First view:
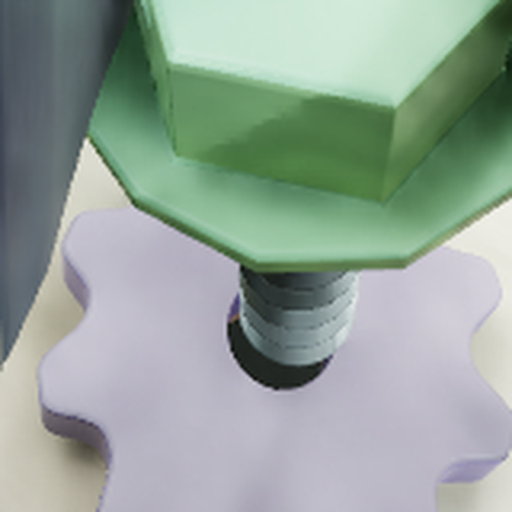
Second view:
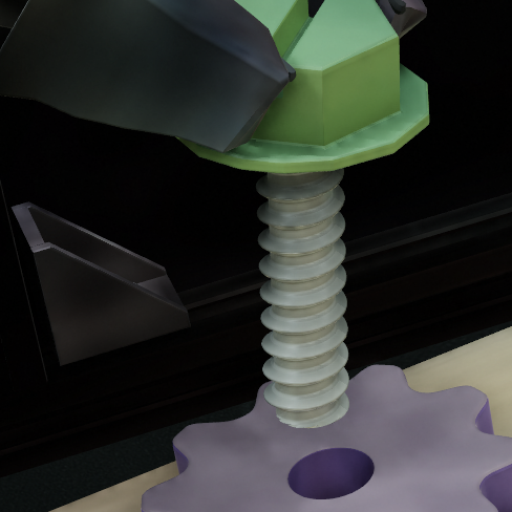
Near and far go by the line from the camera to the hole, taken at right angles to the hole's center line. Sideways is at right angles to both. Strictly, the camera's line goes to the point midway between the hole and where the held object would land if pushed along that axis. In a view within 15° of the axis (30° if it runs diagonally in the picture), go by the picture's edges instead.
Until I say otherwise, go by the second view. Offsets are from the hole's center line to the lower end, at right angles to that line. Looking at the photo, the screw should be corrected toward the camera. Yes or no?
Yes
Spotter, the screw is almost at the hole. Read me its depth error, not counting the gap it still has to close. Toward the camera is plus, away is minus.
-1.3 mm
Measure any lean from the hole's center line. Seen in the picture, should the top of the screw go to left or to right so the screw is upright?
left
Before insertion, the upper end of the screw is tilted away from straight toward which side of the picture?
Right
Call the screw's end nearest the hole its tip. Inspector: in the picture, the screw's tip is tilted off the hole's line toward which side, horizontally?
Left
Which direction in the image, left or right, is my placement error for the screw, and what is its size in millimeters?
Left, 1.0 mm
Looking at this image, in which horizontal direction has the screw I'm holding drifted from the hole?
To the left.
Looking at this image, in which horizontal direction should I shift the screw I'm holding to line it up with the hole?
To the right.
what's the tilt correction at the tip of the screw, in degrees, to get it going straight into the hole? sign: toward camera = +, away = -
-2.5°
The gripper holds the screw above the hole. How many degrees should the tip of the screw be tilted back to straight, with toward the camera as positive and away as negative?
-2.5°
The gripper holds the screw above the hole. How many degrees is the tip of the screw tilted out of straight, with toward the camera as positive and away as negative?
+2.5°
